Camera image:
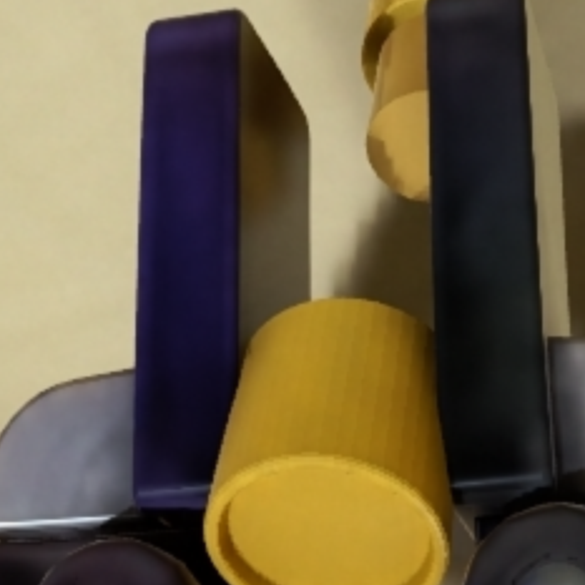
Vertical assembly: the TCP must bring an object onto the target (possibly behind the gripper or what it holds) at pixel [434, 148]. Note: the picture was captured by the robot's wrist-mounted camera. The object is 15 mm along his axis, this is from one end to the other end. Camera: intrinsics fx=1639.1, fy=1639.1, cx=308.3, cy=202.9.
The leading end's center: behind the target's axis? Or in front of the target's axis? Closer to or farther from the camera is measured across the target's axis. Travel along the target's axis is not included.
in front

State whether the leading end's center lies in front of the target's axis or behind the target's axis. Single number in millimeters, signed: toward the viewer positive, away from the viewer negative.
1.7

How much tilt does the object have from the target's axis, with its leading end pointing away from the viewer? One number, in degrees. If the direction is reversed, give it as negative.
1

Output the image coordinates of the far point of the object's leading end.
(343, 459)

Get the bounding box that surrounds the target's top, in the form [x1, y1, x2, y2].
[366, 90, 503, 202]

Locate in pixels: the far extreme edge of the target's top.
(426, 202)

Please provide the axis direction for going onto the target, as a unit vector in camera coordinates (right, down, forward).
[0.12, -0.60, 0.79]

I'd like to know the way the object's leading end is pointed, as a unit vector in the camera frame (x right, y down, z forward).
[0.13, -0.59, 0.80]

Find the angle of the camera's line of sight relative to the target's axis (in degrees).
35

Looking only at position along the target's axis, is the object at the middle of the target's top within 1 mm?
no

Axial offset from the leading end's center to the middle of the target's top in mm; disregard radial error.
30.9 mm

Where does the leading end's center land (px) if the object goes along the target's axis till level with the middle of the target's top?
(388, 126)

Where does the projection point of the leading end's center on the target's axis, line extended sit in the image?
(407, 405)
